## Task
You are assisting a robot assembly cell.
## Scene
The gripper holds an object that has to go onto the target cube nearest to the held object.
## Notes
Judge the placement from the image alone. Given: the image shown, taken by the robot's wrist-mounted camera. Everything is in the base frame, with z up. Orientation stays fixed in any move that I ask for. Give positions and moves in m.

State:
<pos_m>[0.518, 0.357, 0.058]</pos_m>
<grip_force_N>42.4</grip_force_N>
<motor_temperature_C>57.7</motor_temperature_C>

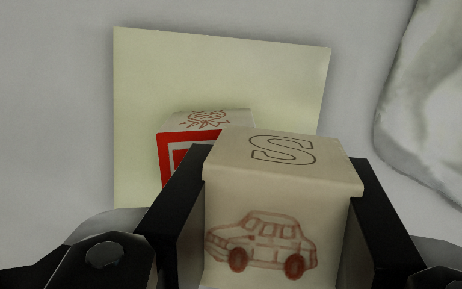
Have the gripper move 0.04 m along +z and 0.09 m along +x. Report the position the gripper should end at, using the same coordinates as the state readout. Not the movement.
[0.608, 0.357, 0.098]
